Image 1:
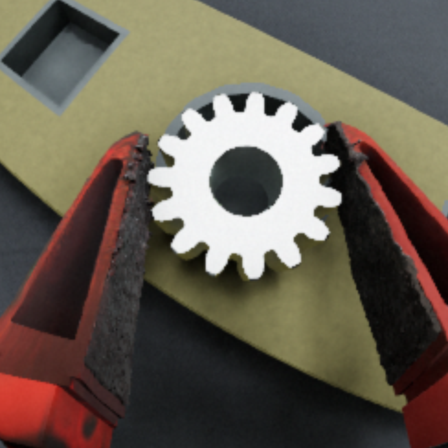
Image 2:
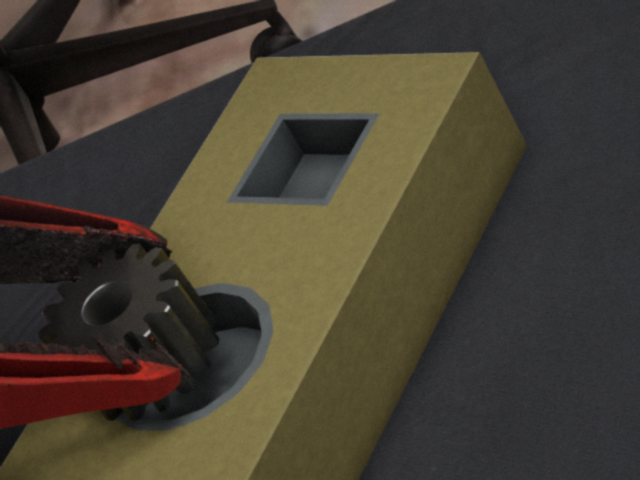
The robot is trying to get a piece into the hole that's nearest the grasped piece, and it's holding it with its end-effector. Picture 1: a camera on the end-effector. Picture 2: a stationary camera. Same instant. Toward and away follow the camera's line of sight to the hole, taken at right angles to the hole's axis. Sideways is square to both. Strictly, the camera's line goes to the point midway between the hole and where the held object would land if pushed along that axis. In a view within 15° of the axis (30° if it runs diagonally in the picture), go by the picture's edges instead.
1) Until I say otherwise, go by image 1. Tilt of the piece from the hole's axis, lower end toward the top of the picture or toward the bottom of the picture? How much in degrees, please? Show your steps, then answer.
Lower end at [240, 202]
20 mm back along its center line: [244, 185]
If it were straight, that would be at [242, 186]
The difference has a component of 0.3 px toward the top of the picture
At about 4.33 px/mm, that's 0.3 / 4.33 = 0.1 mm
Its rear end leans asin(0.1 / 20) = 0° that way
=> 0°

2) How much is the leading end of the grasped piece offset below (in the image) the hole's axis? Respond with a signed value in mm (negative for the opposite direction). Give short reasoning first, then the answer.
Lower end at [240, 202], hole at [249, 165]
Gap along the axis ≈ 0.8 mm
Pushed straight in, it lands at [240, 203]
Its miss has a component of 37.4 px toward the bottom of the picture
Scale that way ≈ 3.52 px/mm
Offset = 37.4 / 3.52 = 10.6 mm
=> 10.6

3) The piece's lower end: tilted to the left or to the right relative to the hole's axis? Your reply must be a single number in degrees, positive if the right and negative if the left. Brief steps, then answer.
Lower end at [240, 202]
20 mm back along its center line: [244, 185]
If it were straight, that would be at [242, 186]
The difference has a component of 2.3 px to the right
At about 4.52 px/mm, that's 2.3 / 4.52 = 0.5 mm
Its rear end leans asin(0.5 / 20) = 1° that way, so its lower end points to the left
=> -1

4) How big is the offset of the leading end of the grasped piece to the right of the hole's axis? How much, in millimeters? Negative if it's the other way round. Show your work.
Lower end at [240, 202], hole at [249, 165]
Gap along the axis ≈ 0.8 mm
Pushed straight in, it lands at [240, 203]
Its miss has a component of 10.0 px to the left
Scale that way ≈ 3.67 px/mm
Offset = 10.0 / 3.67 = 2.7 mm
=> -2.7
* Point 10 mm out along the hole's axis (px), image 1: [250, 154]
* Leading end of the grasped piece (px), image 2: [151, 360]
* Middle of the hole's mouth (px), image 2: [187, 355]
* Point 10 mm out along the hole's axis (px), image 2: [170, 331]
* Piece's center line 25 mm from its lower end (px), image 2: [107, 303]
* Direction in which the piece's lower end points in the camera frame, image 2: [0.42, 0.65, 0.63]
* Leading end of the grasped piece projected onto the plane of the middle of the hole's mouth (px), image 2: [152, 362]
